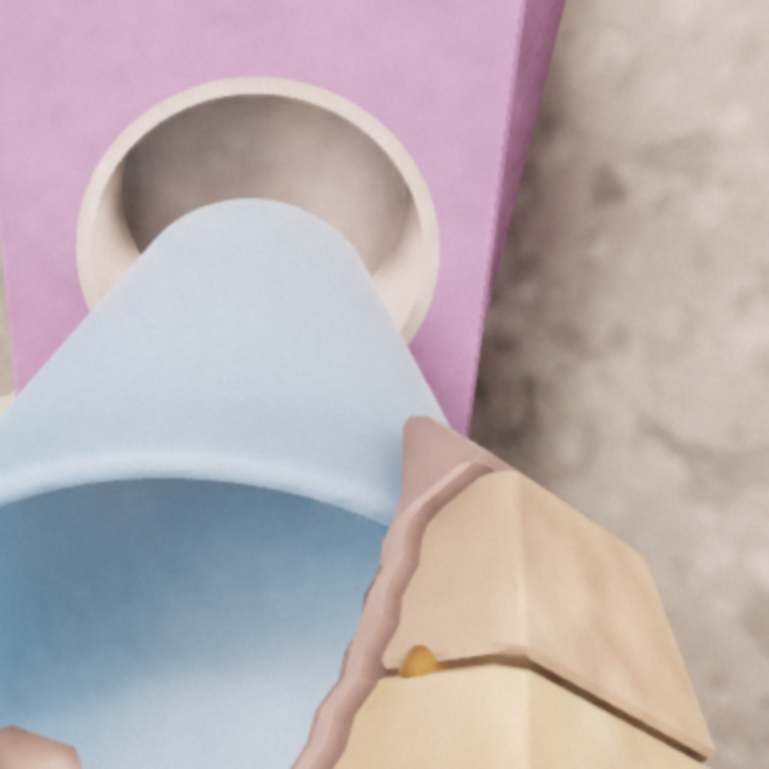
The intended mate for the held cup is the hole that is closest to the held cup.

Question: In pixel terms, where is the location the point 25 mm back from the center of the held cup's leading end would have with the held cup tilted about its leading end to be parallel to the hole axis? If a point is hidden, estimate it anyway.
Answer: (247, 359)
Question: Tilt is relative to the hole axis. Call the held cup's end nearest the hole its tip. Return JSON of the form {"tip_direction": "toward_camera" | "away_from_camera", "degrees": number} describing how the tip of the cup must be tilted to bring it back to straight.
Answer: {"tip_direction": "away_from_camera", "degrees": 9.5}
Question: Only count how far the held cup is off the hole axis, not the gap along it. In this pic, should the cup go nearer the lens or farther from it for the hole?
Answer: Nearer
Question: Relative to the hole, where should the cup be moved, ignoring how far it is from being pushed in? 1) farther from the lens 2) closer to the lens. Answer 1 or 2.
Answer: 2
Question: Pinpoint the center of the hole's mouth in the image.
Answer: (255, 261)
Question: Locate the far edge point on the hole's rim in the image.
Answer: (239, 405)
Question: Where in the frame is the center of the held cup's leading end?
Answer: (253, 297)
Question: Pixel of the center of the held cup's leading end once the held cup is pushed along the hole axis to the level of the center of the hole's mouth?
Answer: (254, 286)
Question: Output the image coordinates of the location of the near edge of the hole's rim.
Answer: (273, 94)
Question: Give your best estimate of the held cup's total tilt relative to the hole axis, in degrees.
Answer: 9.5°
